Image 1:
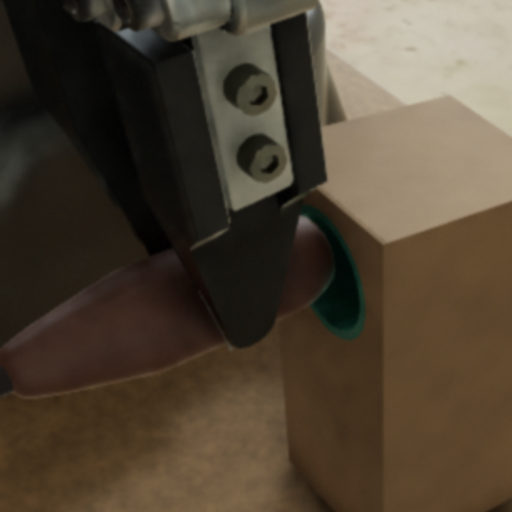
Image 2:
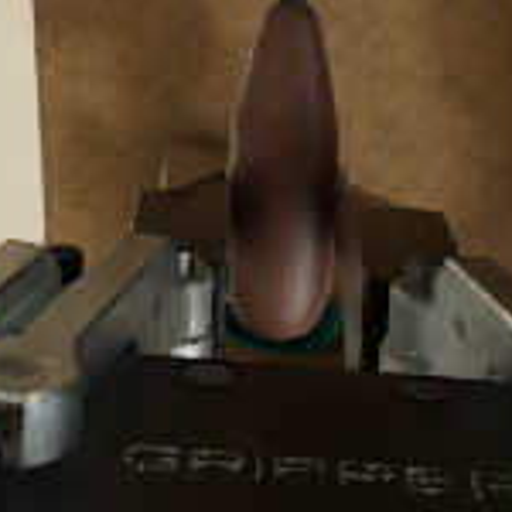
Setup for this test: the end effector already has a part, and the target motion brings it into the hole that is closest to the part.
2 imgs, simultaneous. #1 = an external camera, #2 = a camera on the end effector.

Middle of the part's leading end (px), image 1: (317, 248)
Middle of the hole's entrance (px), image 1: (325, 273)
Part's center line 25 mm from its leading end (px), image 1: (182, 303)
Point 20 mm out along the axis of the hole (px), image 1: (217, 310)
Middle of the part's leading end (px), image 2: (275, 323)
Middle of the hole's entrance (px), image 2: (273, 312)
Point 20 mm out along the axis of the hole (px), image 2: (289, 195)
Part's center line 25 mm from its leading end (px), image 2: (283, 169)
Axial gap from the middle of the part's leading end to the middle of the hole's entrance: 0.15 cm
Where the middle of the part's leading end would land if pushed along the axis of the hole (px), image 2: (274, 332)
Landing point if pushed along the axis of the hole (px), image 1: (325, 245)

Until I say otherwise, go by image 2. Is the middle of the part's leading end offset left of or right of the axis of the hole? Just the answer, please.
Right

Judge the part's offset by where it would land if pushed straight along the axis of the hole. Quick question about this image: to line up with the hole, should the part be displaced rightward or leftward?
It should be displaced leftward.

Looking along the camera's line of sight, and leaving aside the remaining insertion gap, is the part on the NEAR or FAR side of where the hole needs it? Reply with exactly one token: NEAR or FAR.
NEAR

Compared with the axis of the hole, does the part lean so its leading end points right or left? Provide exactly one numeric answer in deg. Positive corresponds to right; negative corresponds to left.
5

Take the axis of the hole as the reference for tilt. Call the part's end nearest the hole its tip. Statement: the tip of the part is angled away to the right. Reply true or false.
true
